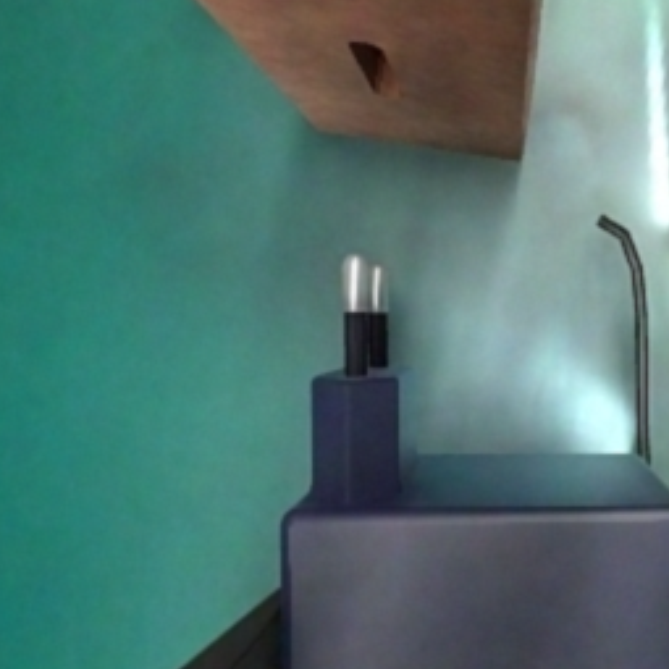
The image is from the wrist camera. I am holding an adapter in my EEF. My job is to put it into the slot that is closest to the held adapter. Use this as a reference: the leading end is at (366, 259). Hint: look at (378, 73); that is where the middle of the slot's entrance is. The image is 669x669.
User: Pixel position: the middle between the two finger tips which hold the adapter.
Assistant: (491, 604)
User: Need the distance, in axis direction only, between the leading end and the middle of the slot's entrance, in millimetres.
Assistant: 30 mm
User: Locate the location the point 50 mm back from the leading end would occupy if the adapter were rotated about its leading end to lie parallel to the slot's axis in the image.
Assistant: (324, 550)
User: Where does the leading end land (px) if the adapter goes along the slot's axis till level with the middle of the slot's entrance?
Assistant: (392, 80)
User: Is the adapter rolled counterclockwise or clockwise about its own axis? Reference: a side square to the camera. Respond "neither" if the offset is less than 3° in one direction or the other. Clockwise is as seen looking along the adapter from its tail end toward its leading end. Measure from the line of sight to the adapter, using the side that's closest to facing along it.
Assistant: Counterclockwise
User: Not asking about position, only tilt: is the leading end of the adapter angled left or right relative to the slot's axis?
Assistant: Left
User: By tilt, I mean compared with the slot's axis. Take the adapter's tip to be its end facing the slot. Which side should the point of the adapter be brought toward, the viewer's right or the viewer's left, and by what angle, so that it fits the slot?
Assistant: The viewer's right, 9°
